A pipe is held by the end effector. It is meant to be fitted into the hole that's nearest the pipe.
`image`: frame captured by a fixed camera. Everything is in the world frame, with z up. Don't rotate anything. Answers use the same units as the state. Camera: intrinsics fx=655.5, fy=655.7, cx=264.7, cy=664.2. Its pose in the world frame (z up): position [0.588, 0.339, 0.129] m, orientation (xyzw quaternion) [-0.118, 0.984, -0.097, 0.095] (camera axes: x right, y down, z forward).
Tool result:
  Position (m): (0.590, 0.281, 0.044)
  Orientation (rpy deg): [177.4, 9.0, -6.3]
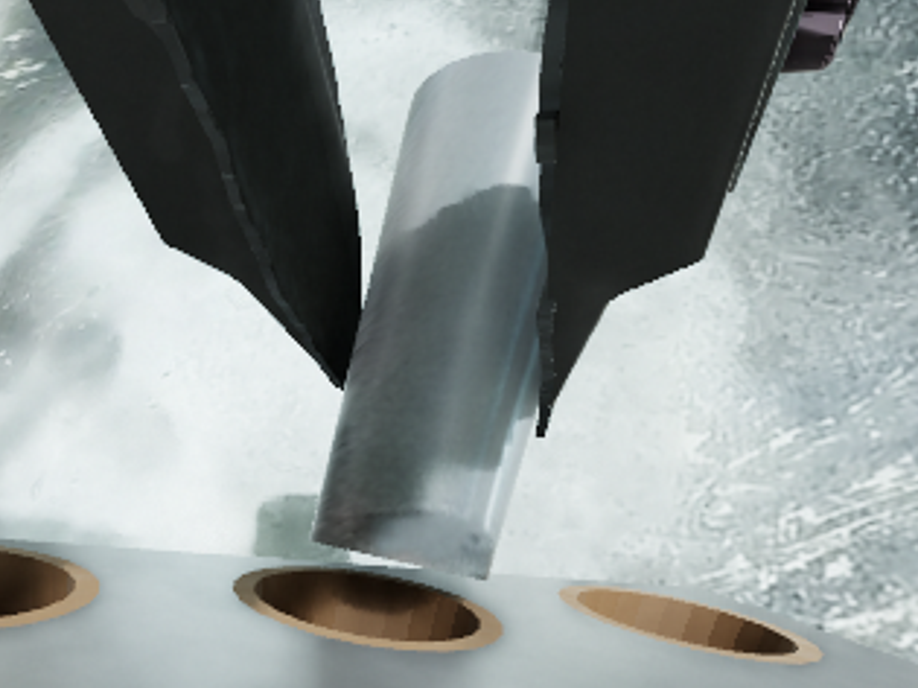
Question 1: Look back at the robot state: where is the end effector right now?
(0.590, 0.281, 0.044)
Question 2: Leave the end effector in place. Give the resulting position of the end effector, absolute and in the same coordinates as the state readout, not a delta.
(0.590, 0.281, 0.044)
